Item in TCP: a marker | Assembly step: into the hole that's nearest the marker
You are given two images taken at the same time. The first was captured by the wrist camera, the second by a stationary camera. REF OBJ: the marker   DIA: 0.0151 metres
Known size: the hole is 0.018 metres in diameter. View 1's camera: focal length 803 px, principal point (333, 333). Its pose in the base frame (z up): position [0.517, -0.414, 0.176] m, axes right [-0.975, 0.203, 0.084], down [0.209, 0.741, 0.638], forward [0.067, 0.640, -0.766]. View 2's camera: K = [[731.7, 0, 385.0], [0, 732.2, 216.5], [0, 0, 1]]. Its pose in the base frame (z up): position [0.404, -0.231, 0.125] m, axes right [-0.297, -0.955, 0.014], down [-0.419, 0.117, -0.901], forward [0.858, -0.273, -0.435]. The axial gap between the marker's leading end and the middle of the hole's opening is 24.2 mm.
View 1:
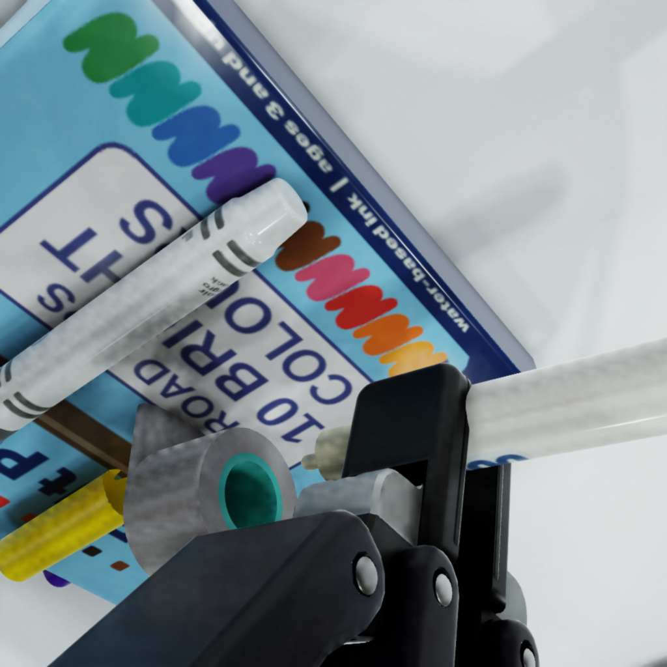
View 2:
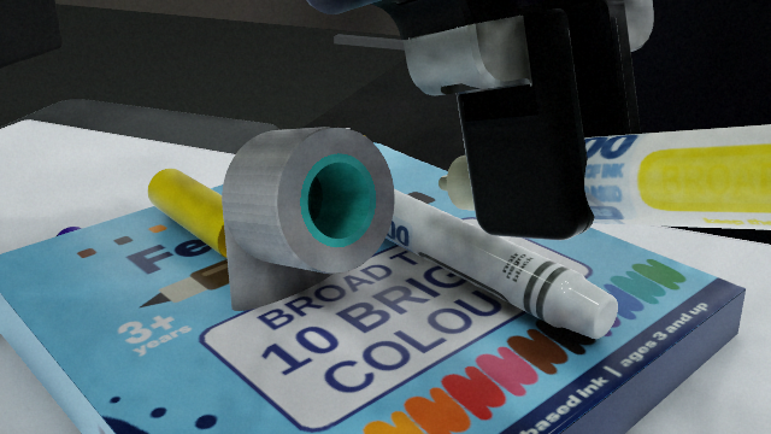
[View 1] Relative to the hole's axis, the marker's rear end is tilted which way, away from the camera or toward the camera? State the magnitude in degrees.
toward, 1 degree

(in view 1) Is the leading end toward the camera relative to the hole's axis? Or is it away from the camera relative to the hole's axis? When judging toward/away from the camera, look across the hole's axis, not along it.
toward

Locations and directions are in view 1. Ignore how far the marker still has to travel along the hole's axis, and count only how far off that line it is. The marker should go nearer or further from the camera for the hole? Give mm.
Further, 9 mm.

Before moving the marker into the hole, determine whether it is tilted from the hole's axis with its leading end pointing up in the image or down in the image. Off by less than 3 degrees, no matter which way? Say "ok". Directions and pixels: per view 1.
ok

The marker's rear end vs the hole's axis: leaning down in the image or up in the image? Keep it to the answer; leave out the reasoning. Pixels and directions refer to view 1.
down

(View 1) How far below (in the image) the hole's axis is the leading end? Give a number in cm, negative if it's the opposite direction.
-0.5
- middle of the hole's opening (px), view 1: (251, 498)
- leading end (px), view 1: (302, 463)
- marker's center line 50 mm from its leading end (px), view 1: (522, 416)
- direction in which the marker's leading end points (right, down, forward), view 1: [-0.79, 0.26, 0.55]
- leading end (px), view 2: (440, 183)
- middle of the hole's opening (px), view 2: (339, 200)
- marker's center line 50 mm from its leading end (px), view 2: (649, 179)
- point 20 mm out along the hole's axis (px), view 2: (395, 204)
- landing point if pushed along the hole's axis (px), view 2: (370, 181)
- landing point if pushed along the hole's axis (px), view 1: (220, 485)

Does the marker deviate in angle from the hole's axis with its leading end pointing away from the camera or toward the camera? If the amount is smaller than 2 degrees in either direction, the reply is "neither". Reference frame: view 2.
neither

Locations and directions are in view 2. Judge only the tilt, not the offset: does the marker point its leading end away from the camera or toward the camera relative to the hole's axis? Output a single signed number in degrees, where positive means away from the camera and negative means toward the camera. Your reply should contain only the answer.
1
